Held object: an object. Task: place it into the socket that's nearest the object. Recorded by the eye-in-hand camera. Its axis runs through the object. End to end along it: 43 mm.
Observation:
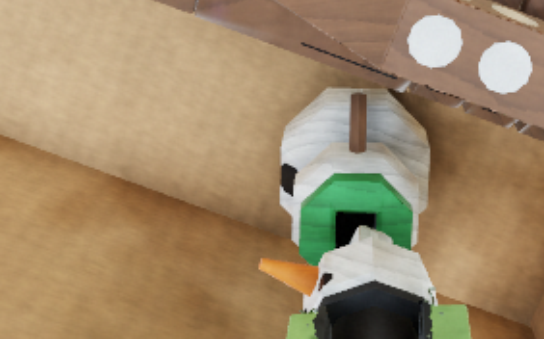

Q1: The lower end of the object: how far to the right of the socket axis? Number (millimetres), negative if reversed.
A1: 2.5

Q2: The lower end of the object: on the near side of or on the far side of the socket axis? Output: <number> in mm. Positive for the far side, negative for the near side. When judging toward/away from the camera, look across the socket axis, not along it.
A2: -0.8

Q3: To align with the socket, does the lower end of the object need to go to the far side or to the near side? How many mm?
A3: far side, 0.8 mm

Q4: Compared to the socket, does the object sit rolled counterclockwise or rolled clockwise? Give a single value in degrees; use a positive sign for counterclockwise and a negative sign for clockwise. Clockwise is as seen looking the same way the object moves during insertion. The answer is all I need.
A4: -22

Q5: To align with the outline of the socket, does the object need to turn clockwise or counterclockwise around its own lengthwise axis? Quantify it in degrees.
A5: counterclockwise, 22 deg

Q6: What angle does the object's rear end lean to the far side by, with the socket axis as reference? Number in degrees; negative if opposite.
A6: 9

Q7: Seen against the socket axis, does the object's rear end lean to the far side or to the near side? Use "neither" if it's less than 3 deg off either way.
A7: far side

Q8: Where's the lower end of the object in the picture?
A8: (367, 238)

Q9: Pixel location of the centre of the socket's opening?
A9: (355, 234)

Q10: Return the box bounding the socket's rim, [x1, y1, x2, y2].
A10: [331, 211, 379, 256]

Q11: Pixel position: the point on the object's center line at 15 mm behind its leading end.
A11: (369, 285)

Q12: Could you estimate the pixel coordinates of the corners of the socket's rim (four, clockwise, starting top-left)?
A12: (333, 211), (379, 212), (378, 256), (331, 255)

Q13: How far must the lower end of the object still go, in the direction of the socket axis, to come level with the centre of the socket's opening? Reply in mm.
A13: 3.6 mm

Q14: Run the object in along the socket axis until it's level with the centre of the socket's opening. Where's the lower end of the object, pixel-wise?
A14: (367, 230)

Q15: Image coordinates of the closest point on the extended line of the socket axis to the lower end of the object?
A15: (356, 242)

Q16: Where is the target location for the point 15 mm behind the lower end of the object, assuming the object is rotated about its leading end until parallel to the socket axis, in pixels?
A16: (369, 275)
